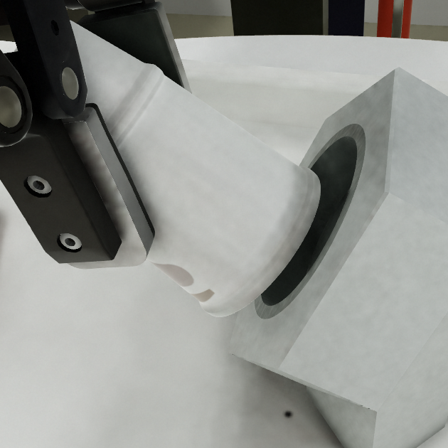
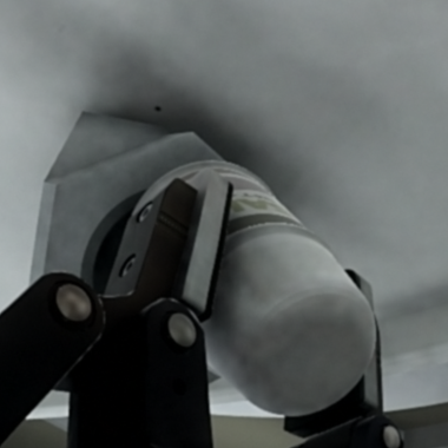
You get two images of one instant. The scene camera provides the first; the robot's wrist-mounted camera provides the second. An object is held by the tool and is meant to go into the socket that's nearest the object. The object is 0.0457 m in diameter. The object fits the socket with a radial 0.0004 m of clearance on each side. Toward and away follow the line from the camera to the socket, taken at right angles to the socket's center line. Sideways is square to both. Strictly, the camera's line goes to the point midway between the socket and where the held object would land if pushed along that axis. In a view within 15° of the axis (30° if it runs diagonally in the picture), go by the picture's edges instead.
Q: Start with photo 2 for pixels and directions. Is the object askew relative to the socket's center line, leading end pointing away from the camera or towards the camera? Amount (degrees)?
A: away, 2 degrees
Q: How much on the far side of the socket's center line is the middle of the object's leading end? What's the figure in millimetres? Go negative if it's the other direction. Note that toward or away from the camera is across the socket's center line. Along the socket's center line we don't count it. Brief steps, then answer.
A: Photo 2: leading end at (206, 239), socket at (171, 277)
Photo 1: leading end at (261, 242), socket at (305, 219)
Let g be the gap along the axis, d the offset away from photo 2's camera, and s the offset downward in photo 2
s ≈ -13.7 mm
In photo 2 it looks 3.7 mm out along the axis: 0.38 g + 0.92 d + 0.09 s = 3.7
In photo 1 it looks 7.7 mm out along the axis: 0.96 g + 0.24 d - 0.13 s = 7.7
Solving: g = 5.4 mm, d = 3.1 mm
So: 3.1
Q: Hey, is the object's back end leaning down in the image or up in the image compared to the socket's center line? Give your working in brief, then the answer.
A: Leading end at (206, 239)
50 mm back along its center line: (272, 312)
If it were straight, that would be at (299, 266)
The difference has a component of 52.0 px down in the image
At about 4.75 px/mm, that's 52.0 / 4.75 = 10.9 mm
Its back end leans asin(10.9 / 50) = 13° that way, so its leading end points up in the image
So: down
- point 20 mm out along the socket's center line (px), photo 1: (233, 183)
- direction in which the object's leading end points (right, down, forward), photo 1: [0.74, 0.56, 0.38]
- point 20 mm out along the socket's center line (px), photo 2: (198, 290)
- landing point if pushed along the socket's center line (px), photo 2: (198, 237)
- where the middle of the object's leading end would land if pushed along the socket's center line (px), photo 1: (278, 250)
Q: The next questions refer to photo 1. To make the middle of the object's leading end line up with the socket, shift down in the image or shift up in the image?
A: up
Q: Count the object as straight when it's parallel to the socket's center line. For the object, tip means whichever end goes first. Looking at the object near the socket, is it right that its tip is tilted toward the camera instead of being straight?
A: No
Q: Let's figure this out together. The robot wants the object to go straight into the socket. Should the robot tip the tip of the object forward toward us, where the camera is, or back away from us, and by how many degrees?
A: Forward toward us, 8 degrees.
